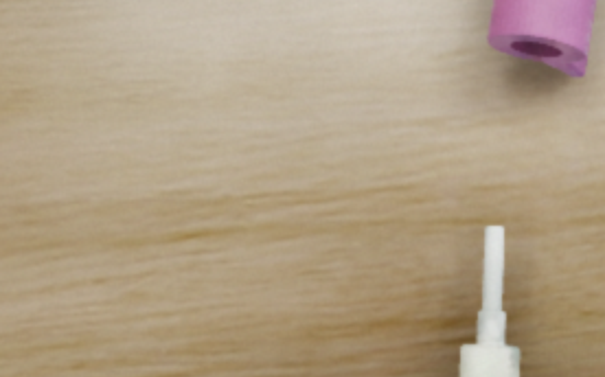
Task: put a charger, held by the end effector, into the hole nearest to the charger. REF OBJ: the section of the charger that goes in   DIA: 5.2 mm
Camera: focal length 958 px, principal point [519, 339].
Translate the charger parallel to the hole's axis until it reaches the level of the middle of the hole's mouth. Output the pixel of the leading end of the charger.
[523, 44]
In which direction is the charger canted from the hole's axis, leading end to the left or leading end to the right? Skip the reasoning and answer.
Left
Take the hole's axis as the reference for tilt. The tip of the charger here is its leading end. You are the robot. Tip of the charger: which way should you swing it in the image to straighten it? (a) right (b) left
a
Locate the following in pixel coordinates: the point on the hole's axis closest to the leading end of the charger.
[508, 231]
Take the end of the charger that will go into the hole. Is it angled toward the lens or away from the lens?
Away from the lens
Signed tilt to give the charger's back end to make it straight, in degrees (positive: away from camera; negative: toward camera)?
+15°
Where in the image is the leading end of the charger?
[494, 228]
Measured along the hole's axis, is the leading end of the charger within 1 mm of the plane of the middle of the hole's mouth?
No
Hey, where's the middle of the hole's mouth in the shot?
[536, 49]
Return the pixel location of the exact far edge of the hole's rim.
[535, 55]
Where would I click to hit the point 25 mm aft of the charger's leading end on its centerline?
[489, 355]
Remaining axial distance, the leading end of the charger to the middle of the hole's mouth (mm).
35.5 mm
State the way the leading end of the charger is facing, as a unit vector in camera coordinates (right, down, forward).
[0.03, -0.98, 0.20]
